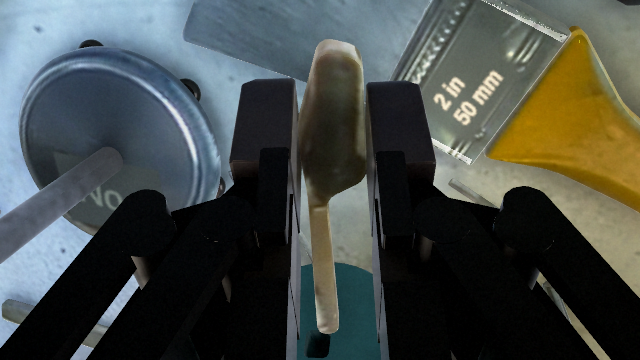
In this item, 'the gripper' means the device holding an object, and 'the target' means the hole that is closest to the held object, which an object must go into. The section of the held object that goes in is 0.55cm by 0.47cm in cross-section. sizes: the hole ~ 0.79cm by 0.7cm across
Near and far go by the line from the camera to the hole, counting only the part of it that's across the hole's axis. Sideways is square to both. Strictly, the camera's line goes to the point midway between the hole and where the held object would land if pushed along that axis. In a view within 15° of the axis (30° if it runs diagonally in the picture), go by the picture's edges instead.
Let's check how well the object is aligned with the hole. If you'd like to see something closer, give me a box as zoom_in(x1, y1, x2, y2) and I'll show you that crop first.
zoom_in(210, 130, 440, 360)
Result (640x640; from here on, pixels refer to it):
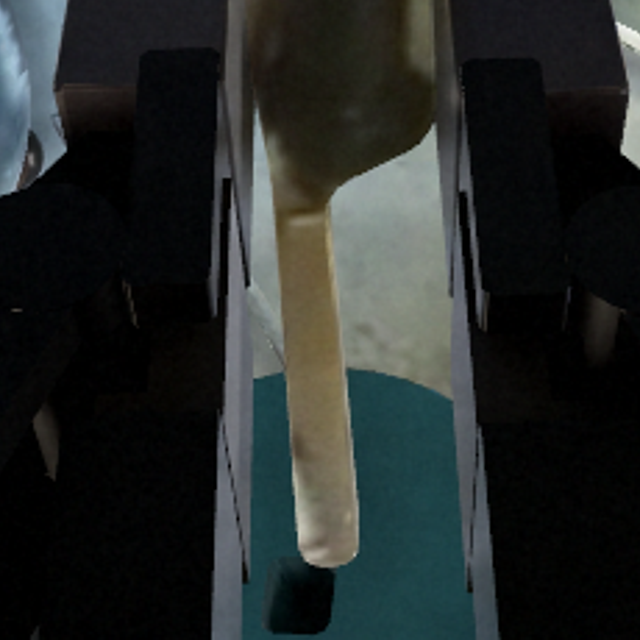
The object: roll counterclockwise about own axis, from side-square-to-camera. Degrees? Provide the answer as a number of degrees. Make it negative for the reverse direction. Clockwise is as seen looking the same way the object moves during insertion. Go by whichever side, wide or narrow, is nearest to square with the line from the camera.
-3
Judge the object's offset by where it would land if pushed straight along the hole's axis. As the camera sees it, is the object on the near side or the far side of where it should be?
the near side
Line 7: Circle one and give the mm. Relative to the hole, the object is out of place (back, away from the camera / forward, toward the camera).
Forward, toward the camera, 12.4 mm
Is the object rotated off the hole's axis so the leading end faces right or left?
Left
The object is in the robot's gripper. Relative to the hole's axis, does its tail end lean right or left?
Right
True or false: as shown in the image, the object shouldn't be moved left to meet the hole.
False
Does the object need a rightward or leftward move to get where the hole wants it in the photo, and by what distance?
Leftward, 4.6 mm
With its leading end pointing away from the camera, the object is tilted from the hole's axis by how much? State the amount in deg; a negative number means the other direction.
-8
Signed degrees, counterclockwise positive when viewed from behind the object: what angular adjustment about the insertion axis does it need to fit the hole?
-9
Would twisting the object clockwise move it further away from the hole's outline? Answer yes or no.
No
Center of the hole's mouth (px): [298, 595]
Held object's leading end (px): [329, 543]
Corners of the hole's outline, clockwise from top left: [269, 555], [337, 557], [328, 635], [258, 632]
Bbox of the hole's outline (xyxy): [258, 555, 337, 635]
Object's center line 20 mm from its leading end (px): [316, 366]
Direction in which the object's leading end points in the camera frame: [0.06, 0.79, 0.62]
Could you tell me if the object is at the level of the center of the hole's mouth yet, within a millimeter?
No
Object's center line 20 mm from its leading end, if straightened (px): [267, 425]
